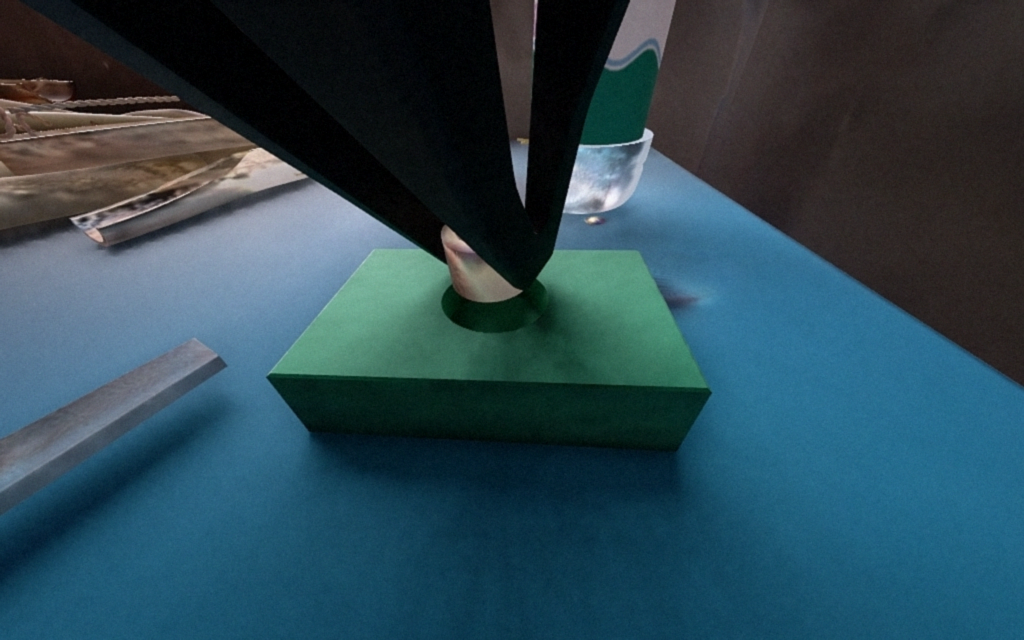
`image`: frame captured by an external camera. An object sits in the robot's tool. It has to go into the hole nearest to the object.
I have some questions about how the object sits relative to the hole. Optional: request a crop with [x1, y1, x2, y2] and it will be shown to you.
[380, 210, 560, 390]
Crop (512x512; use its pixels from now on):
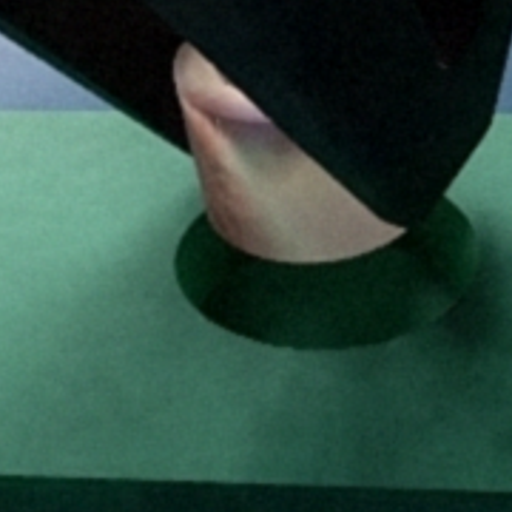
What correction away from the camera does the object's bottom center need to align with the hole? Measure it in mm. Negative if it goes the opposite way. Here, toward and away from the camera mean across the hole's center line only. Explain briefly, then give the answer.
Bottom at (318, 189), hole at (329, 247)
Gap along the axis ≈ 1.1 mm
Pushed straight in, it lands at (318, 198)
Its miss has a component of 48.9 px away from the camera
Scale that way ≈ 5.99 px/mm
Offset = 48.9 / 5.99 = 8.2 mm
Answer: -8.2
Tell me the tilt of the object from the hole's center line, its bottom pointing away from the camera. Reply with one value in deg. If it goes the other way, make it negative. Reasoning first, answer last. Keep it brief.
If it were straight, the object would be seen about 58° from end-on
It's seen about 55° from end-on
Its rear end leans 58 - 55 = 3° toward the camera, so its bottom points away from the camera
Answer: +3
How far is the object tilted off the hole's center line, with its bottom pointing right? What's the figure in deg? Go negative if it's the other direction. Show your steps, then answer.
Bottom at (318, 189)
10 mm back along its center line: (303, 96)
If it were straight, that would be at (310, 92)
The difference has a component of 7.1 px left
At about 11.3 px/mm, that's 7.1 / 11.3 = 0.6 mm
Its rear end leans asin(0.6 / 10) = 3° that way, so its bottom points right
Answer: +3
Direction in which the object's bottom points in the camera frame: [0.08, 0.72, 0.69]
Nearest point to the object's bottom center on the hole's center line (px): (328, 237)
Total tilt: 5 deg
